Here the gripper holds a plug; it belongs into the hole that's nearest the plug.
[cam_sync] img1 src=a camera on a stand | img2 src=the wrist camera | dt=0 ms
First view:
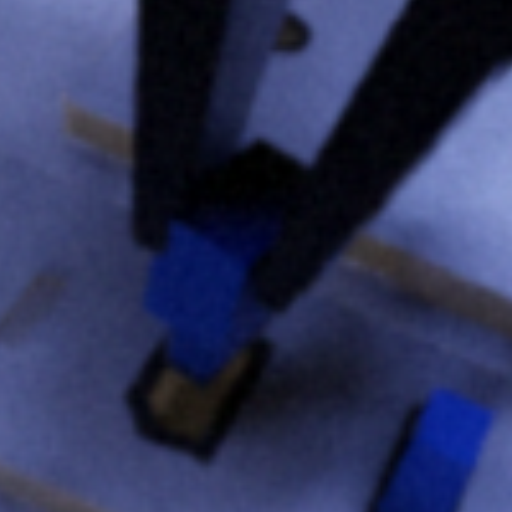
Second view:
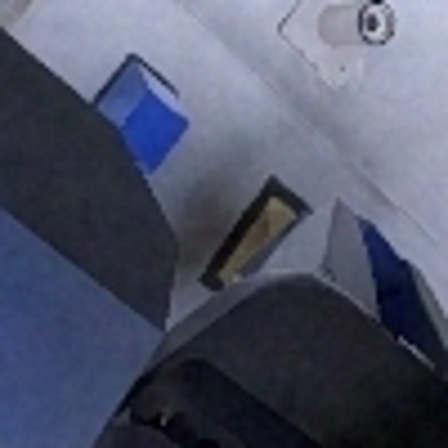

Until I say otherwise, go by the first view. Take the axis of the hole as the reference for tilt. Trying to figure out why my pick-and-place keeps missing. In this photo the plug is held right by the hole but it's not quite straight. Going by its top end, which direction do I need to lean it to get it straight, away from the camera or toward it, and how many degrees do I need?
Toward the camera, 7°
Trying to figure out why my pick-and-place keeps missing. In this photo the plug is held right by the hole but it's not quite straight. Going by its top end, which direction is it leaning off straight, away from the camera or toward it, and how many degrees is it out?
Away from the camera, 7°
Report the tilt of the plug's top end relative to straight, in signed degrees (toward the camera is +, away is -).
-7°
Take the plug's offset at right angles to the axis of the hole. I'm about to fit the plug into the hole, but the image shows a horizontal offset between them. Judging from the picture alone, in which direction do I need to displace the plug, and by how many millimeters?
Left, 1.6 mm.
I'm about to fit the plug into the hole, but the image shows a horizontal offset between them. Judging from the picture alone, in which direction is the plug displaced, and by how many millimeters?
Right, 1.6 mm.
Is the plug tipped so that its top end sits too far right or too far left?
right
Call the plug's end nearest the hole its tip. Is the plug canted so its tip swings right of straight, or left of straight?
Left
